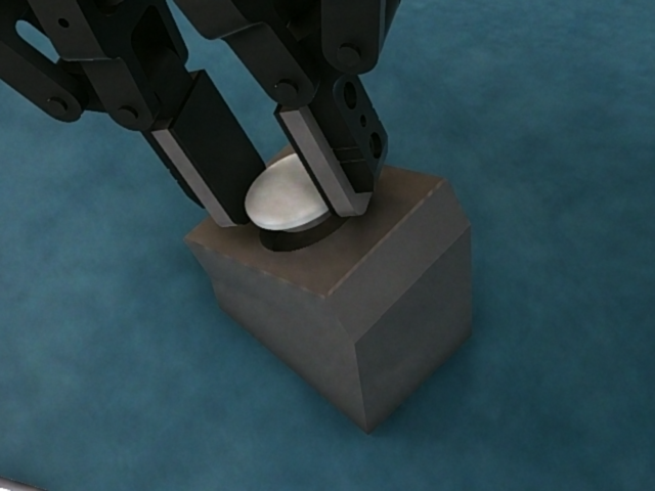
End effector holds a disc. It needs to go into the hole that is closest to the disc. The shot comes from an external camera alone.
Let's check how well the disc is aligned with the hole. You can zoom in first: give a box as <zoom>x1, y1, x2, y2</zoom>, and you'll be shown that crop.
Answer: <zoom>240, 130, 410, 300</zoom>
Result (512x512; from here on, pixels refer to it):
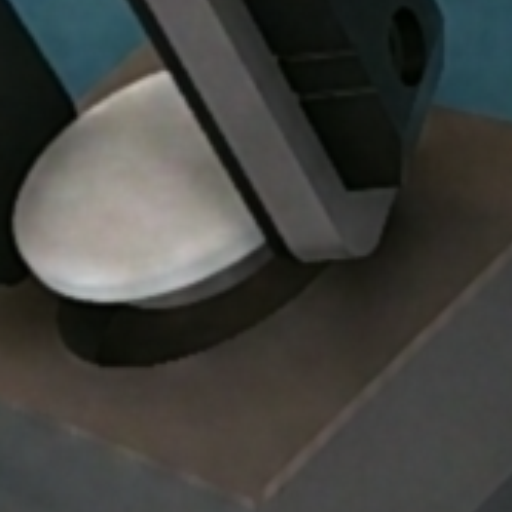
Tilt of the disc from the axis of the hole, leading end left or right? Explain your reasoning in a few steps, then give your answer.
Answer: Leading end at (201, 232)
10 mm back along its center line: (156, 146)
If it were straight, that would be at (148, 145)
The difference has a component of 6.5 px right
At about 11.65 px/mm, that's 6.5 / 11.65 = 0.6 mm
Its tail end leans asin(0.6 / 10) = 3° that way, so its leading end points left
Final answer: left
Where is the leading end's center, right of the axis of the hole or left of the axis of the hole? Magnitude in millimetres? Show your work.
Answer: Leading end at (201, 232), hole at (210, 247)
Gap along the axis ≈ 1.7 mm
Pushed straight in, it lands at (210, 247)
Its miss has a component of 0.4 px left
Scale that way ≈ 11.38 px/mm
Offset = 0.4 / 11.38 = 0.0 mm
Final answer: 0.0 mm
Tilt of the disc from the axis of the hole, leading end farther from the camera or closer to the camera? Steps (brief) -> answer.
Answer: If it were straight, the disc would be seen about 61° from end-on
It's seen about 57° from end-on
Its tail end leans 61 - 57 = 4° closer to the camera, so its leading end points farther from the camera
Final answer: farther
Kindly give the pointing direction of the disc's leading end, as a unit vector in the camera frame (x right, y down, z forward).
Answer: [0.38, 0.72, 0.58]
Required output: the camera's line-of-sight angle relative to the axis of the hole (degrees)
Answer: 61°
